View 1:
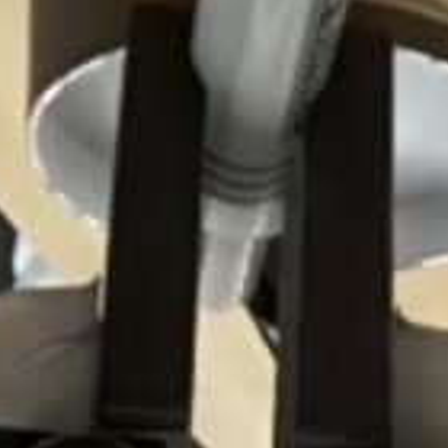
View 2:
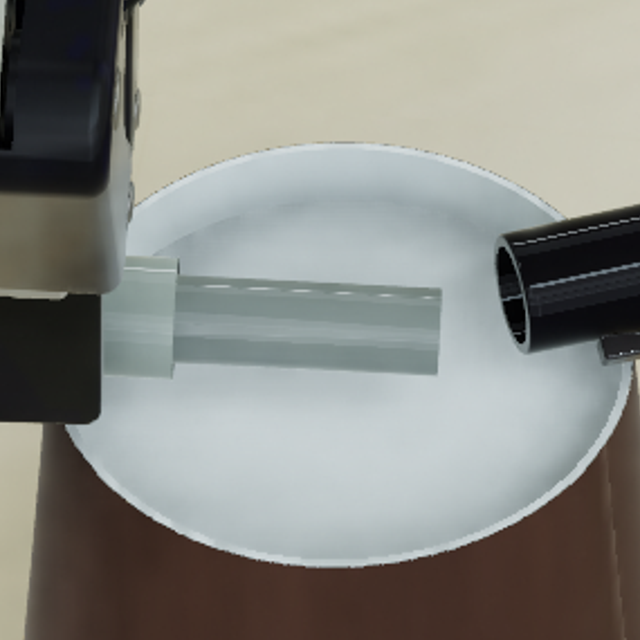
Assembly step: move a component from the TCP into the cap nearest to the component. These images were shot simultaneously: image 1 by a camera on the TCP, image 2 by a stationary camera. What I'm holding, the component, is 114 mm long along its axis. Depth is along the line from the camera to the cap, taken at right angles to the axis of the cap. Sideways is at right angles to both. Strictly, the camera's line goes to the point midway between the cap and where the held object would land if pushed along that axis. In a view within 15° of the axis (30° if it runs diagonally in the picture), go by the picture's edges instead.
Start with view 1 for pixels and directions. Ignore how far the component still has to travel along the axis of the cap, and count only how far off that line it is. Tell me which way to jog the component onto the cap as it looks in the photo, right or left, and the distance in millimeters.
Right, 7.4 millimeters
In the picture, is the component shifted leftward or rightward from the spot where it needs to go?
It's shifted leftward.
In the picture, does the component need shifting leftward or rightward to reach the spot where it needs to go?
It needs shifting rightward.
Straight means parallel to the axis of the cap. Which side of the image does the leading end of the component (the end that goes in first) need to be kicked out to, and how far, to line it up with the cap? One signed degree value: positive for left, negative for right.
-14.4°
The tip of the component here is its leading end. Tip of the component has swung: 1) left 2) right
1
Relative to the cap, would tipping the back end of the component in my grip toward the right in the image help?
No
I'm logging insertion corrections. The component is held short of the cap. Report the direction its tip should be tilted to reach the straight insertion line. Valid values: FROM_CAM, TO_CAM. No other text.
TO_CAM
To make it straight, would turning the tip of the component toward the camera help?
Yes
